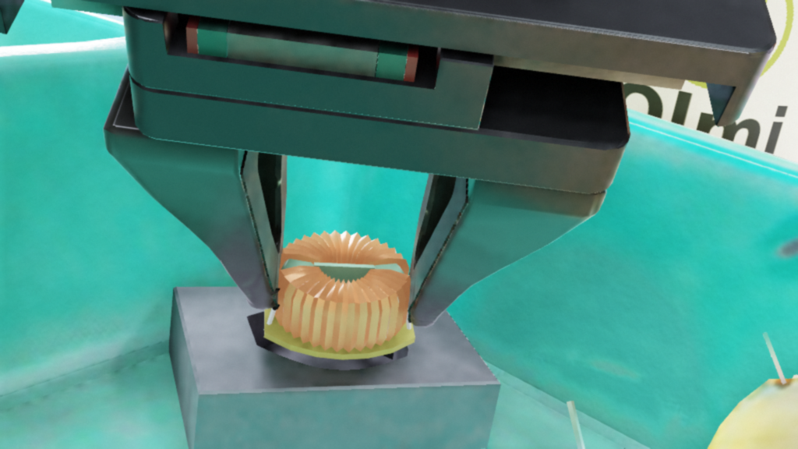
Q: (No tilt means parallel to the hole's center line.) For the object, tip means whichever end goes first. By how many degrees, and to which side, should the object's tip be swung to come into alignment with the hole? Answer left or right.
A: 2 degrees, left
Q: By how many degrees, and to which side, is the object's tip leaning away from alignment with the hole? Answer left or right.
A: 2 degrees, right
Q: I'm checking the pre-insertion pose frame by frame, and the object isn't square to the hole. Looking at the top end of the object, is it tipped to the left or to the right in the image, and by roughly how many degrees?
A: To the left, about 2°
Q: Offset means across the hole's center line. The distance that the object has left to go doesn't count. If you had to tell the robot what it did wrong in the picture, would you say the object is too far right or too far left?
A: I'd say it's too far right.
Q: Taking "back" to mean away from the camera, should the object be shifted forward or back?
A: back
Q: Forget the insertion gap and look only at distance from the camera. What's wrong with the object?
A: Too close to the camera.
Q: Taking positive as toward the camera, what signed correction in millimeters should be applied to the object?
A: -2.2 mm
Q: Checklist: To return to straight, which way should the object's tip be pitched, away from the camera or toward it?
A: The tip should be pitched 9° toward the camera.
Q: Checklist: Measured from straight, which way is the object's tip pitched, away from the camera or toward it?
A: The tip is pitched 9° away from the camera.
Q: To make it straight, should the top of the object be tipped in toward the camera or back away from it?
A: It should be tipped 9 degrees back away from the camera.
